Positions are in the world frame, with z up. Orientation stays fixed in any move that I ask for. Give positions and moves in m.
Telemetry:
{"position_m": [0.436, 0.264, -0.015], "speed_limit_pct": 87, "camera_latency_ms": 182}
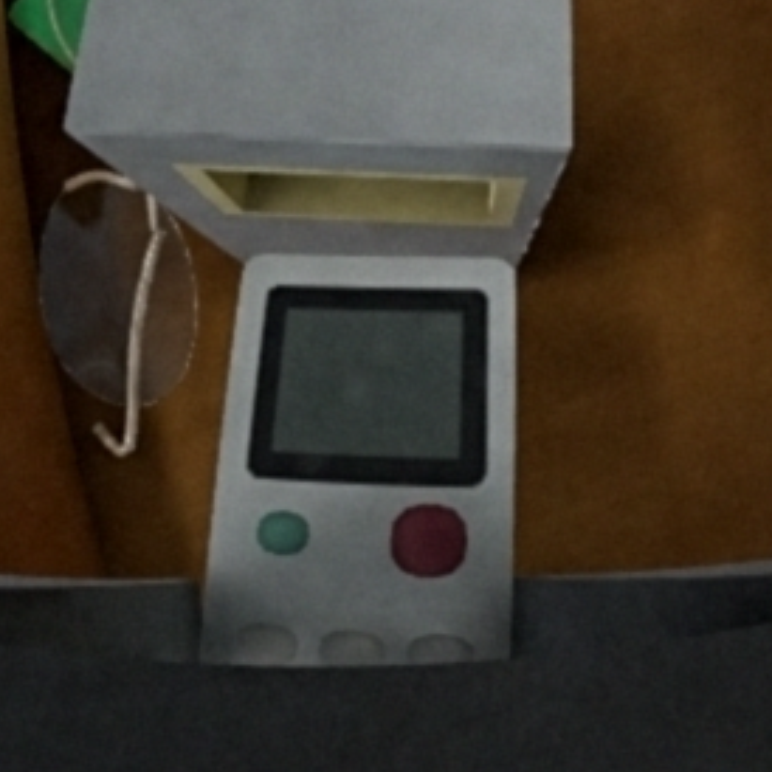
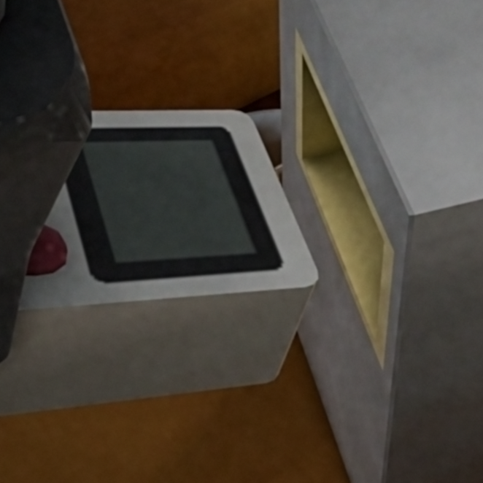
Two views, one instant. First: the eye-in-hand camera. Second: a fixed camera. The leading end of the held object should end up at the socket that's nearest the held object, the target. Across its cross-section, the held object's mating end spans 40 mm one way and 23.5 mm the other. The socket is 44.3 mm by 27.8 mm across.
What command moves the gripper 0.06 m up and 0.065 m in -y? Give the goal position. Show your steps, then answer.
Now at [0.436, 0.264, -0.015]
Move by [0.000, -0.065, 0.060]
x: 0.436 + 0.000 = 0.436
y: 0.264 - 0.065 = 0.199
z: -0.015 + 0.060 = 0.045
Answer: [0.436, 0.199, 0.045]
